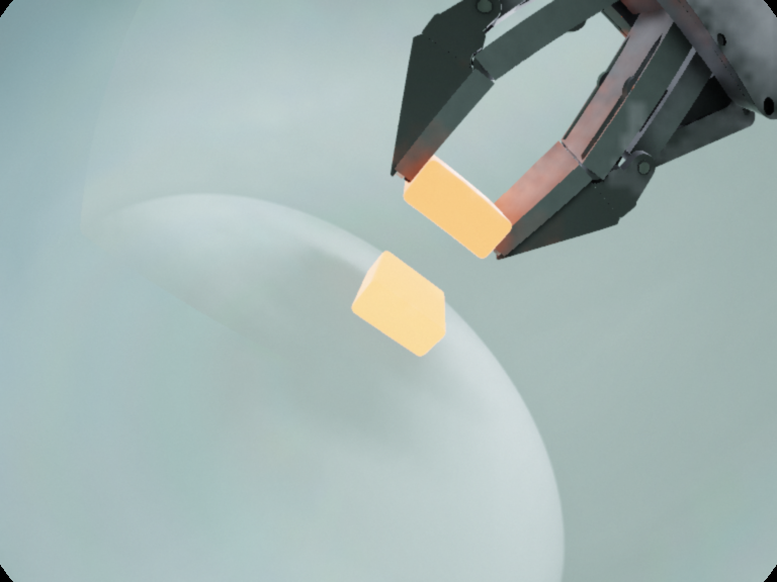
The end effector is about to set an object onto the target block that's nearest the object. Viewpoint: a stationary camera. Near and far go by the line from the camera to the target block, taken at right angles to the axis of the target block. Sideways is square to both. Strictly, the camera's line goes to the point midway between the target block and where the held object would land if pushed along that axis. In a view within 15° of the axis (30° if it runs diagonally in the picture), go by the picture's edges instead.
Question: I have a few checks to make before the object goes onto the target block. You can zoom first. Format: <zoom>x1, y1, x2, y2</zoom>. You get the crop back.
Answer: <zoom>240, 90, 520, 370</zoom>
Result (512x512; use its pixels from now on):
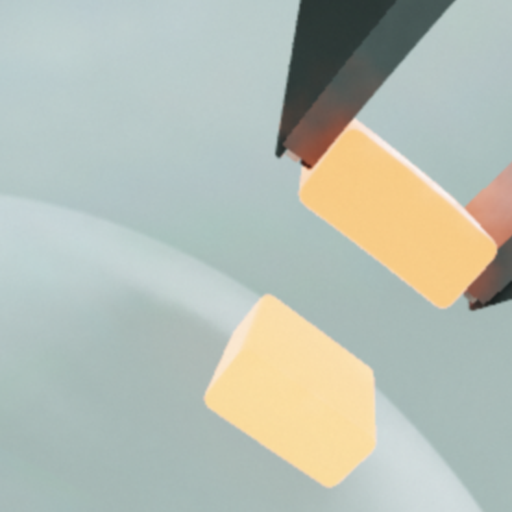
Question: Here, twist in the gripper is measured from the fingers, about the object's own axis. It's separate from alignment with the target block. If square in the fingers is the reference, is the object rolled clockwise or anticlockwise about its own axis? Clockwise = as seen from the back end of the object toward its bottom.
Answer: Anticlockwise
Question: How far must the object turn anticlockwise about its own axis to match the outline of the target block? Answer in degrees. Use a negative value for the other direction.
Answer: -4
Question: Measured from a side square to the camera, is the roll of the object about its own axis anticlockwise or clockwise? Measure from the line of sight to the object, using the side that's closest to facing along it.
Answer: Anticlockwise
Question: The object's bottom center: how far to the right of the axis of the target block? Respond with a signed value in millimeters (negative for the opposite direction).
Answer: -9.3
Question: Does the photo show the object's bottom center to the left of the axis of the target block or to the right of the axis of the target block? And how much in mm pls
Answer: Left, 9.3 mm
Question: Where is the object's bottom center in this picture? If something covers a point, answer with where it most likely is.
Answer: [365, 232]
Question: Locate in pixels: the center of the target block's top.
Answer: [319, 361]
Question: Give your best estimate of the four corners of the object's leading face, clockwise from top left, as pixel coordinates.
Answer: [298, 166], [416, 256], [444, 316], [293, 200]
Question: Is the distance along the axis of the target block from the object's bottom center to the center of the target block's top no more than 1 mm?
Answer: No
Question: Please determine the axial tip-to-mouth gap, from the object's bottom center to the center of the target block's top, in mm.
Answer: 25.9 mm
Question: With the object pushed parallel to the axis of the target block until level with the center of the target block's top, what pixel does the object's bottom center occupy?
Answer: [280, 334]
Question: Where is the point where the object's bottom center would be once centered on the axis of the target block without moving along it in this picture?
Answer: [406, 264]
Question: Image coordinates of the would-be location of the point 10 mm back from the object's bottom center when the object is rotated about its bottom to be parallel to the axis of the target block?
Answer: [401, 190]
